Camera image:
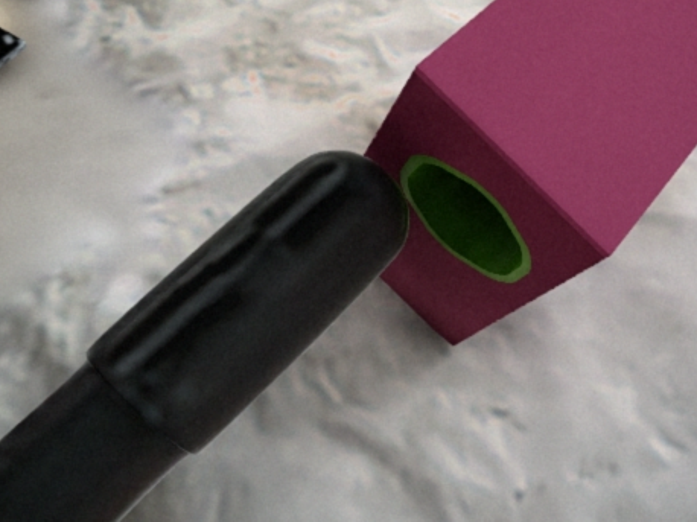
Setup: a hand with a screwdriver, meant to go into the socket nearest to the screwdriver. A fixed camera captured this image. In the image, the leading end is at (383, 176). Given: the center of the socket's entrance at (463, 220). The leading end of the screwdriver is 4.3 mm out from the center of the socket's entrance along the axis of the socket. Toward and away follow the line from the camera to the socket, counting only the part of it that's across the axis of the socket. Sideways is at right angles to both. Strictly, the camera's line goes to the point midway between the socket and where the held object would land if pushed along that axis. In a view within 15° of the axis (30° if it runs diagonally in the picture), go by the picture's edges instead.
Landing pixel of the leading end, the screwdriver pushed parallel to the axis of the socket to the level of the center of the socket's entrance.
(402, 158)
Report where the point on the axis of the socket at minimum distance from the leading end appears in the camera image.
(444, 240)
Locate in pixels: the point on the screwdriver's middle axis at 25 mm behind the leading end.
(251, 304)
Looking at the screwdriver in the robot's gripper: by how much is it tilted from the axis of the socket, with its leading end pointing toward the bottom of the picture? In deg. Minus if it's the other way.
-1
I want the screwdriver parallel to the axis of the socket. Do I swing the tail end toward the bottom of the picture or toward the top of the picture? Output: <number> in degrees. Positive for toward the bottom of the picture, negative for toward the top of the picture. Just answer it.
-1
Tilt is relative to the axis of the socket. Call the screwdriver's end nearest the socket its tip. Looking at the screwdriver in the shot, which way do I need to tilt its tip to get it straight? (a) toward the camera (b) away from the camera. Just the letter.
b
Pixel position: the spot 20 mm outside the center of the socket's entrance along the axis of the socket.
(370, 317)
